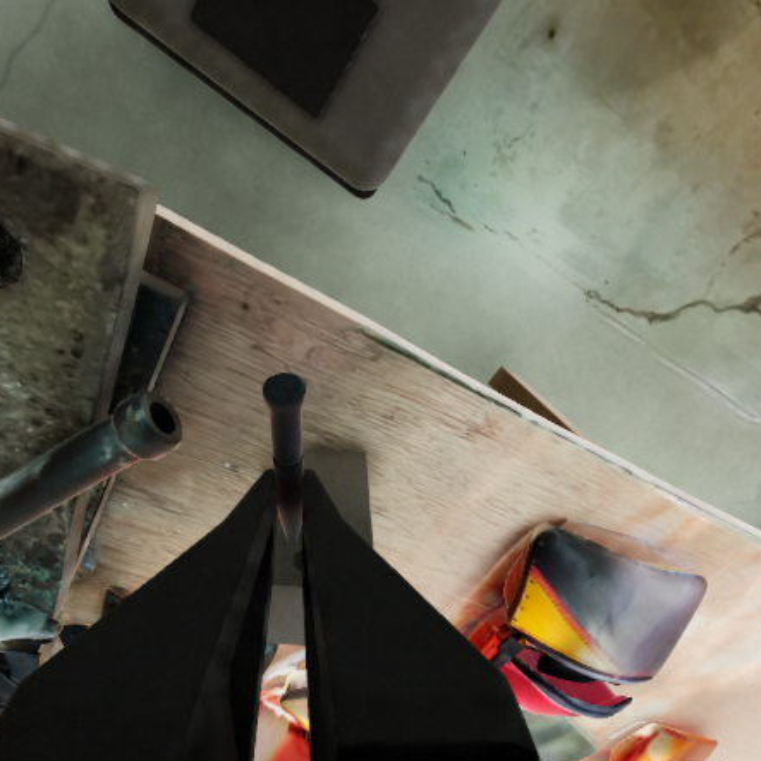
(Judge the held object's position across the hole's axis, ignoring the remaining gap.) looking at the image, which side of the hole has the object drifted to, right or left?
left
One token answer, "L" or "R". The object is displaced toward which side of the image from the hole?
L
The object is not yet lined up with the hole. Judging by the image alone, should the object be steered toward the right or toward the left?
Toward the right
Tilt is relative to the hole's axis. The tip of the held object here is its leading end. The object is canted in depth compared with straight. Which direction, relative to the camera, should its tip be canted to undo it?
Toward the camera
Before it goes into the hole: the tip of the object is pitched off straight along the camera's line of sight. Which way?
Away from the lens
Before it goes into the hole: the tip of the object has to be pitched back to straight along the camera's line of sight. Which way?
Toward the lens
